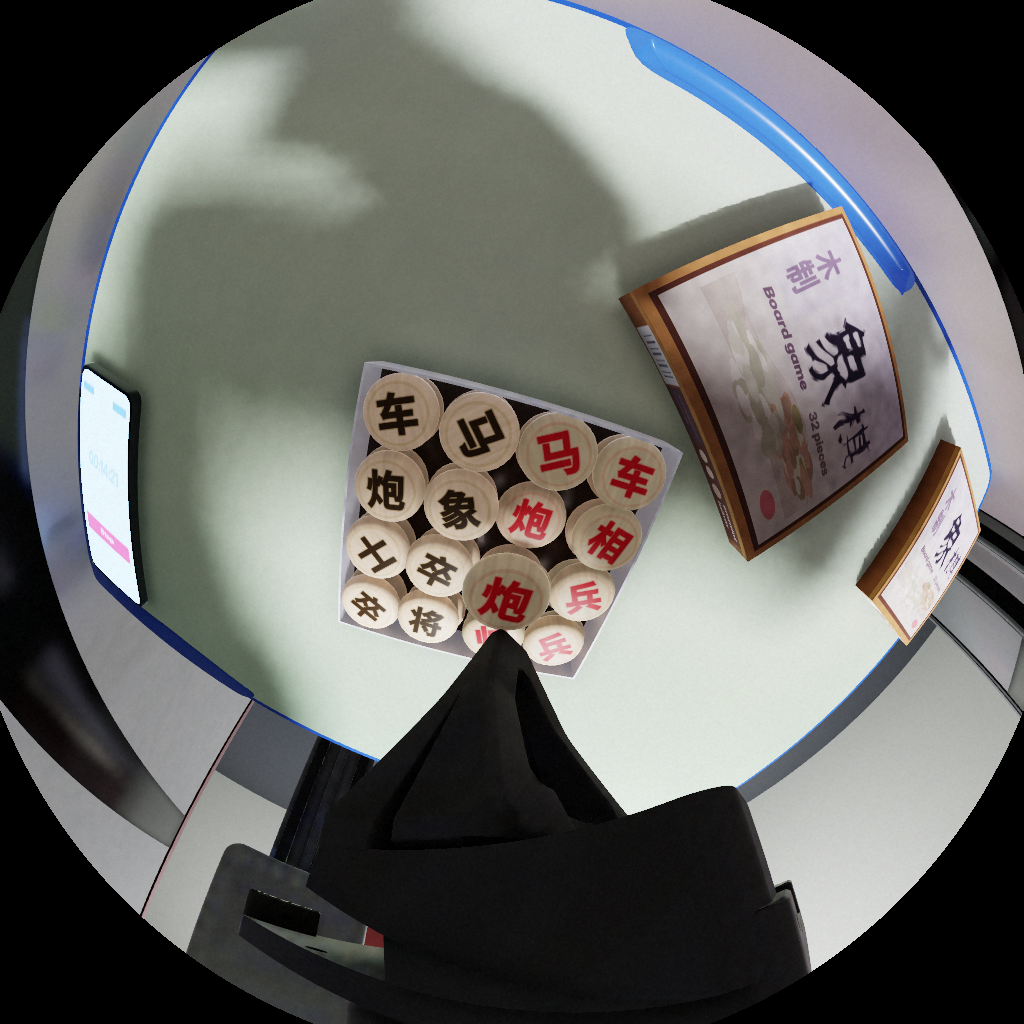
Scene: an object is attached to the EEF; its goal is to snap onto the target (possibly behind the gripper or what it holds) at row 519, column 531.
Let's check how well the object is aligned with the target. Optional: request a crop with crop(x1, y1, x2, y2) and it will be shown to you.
crop(390, 410, 610, 630)
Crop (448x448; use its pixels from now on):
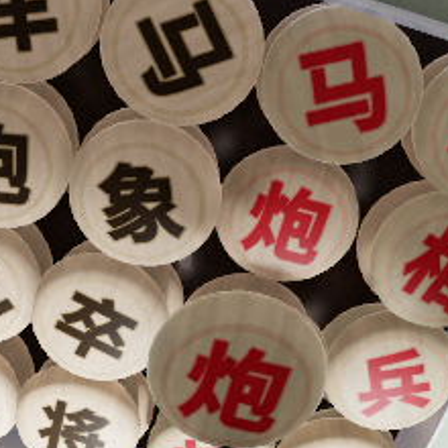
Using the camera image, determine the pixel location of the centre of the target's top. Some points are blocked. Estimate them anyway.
[287, 223]
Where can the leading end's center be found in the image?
[237, 357]
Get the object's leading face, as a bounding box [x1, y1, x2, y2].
[156, 285, 319, 421]
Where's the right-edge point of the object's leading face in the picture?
[320, 357]
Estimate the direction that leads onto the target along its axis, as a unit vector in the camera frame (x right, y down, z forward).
[0.02, -0.39, 0.92]
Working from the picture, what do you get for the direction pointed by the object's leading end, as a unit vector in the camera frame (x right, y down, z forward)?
[0.02, -0.39, 0.92]
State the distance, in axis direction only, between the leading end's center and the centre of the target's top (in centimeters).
2.96 cm
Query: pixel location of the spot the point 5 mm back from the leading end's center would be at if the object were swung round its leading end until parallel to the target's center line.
[236, 376]
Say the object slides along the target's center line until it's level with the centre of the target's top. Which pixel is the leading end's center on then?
[242, 268]
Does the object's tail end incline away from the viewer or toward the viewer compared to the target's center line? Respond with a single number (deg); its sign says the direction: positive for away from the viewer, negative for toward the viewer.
-0.1
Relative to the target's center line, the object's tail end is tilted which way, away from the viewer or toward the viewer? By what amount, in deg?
toward, 0.1°
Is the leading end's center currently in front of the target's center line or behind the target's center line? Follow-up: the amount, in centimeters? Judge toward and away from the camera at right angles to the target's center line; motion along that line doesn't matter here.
behind, 0.91 cm
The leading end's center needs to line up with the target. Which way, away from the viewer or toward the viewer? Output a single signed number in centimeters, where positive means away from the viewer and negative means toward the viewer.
-0.91
